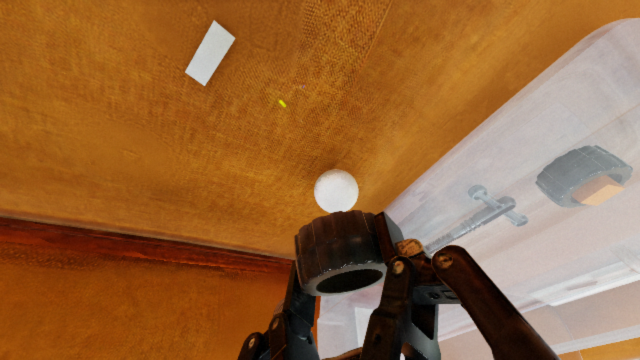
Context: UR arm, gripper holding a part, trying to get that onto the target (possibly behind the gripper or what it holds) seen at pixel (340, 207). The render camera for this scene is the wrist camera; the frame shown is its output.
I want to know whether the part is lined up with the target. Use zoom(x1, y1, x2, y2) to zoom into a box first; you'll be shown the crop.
zoom(250, 190, 390, 330)
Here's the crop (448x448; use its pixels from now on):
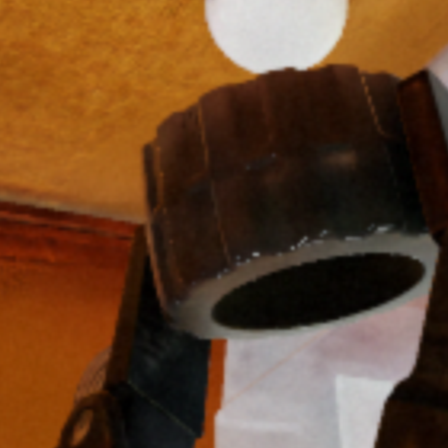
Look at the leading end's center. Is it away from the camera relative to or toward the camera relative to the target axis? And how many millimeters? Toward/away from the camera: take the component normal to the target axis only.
toward, 3.2 mm
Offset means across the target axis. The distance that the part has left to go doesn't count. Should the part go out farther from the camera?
Yes
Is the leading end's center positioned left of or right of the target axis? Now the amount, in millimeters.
left, 6.5 mm
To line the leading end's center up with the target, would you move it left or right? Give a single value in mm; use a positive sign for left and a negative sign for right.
-6.5
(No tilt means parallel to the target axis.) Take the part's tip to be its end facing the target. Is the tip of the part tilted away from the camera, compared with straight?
No
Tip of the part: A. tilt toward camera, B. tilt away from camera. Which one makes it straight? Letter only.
B
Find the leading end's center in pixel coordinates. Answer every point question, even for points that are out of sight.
(282, 141)
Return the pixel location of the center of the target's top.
(289, 56)
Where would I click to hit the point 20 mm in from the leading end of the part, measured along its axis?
(304, 234)
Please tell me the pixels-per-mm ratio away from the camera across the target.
2.7
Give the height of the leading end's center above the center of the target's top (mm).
25.2 mm
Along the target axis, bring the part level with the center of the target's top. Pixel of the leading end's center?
(261, 54)
